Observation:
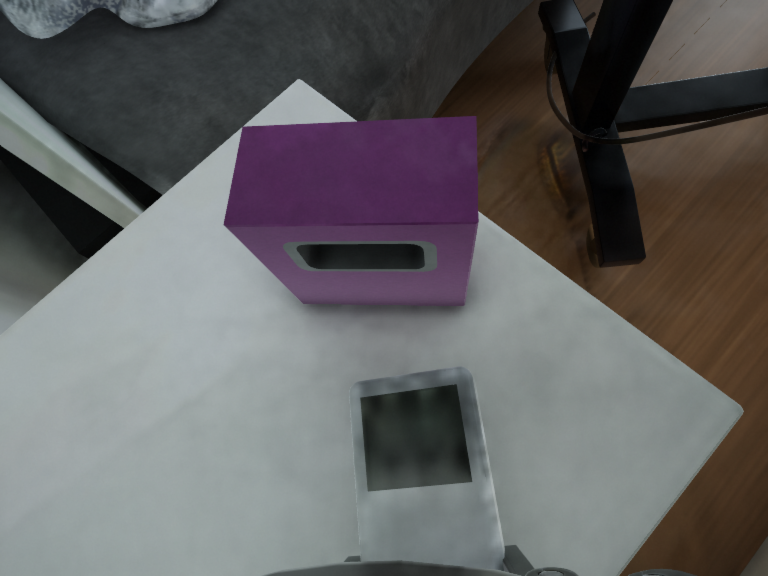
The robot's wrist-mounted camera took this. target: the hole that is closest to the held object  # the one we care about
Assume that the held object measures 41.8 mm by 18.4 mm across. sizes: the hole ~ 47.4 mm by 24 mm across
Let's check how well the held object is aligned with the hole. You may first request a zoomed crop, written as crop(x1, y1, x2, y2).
crop(160, 166, 570, 576)
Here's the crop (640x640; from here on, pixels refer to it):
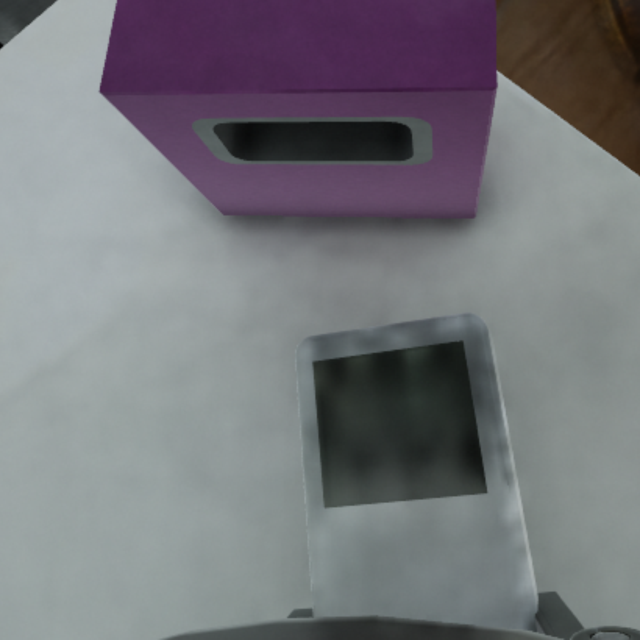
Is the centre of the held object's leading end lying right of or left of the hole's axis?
right
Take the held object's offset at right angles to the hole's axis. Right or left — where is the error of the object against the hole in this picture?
Right
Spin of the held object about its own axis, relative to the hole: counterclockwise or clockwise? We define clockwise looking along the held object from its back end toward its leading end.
counterclockwise
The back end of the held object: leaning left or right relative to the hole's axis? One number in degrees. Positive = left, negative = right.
-9
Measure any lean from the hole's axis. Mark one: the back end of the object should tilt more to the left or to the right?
left
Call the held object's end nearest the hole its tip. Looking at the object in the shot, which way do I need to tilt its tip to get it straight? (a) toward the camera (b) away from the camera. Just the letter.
a
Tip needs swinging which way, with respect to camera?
Toward the camera.
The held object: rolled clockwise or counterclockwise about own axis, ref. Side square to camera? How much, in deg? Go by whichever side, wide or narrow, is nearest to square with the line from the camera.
counterclockwise, 11°
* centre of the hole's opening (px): [315, 142]
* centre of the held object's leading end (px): [391, 328]
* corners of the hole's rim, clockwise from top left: [206, 122], [410, 121], [414, 161], [235, 161]
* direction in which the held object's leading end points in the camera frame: [-0.10, -0.93, 0.36]
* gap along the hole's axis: 44.2 mm
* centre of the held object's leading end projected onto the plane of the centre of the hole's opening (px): [397, 143]
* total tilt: 9°
